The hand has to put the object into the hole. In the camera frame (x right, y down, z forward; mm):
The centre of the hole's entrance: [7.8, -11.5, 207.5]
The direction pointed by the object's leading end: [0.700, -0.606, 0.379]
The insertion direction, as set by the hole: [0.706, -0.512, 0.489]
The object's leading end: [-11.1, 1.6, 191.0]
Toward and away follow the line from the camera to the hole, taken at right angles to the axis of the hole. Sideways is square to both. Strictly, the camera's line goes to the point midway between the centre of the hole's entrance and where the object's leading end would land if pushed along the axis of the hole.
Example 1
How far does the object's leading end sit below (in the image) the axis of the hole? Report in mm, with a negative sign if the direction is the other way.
-0.5
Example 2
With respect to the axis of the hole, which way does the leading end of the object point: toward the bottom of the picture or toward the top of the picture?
Up
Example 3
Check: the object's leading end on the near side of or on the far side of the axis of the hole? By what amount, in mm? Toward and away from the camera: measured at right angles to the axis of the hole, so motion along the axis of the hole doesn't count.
3.1 mm to the near side
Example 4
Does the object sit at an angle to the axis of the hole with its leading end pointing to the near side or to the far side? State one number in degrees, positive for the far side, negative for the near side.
-7
